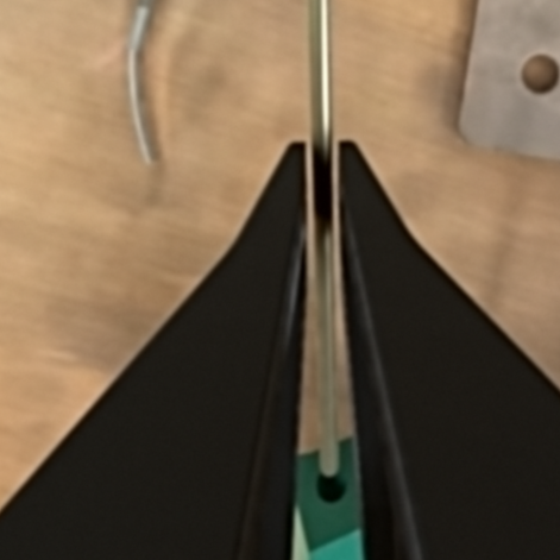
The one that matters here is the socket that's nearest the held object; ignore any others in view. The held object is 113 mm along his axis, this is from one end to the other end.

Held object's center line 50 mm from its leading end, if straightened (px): [326, 276]

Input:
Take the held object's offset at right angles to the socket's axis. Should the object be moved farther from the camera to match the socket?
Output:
Yes

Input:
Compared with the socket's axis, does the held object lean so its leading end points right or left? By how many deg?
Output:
0°

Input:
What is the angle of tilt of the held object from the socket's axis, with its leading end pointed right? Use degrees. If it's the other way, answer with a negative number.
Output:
0
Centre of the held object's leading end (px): [329, 467]
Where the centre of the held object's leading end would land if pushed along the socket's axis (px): [330, 493]
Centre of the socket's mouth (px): [331, 484]

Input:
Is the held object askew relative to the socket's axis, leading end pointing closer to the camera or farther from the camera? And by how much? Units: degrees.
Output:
Closer, 2°

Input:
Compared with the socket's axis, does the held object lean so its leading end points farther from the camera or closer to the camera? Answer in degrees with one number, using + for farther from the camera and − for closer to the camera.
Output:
-2
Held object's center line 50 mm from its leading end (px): [324, 268]
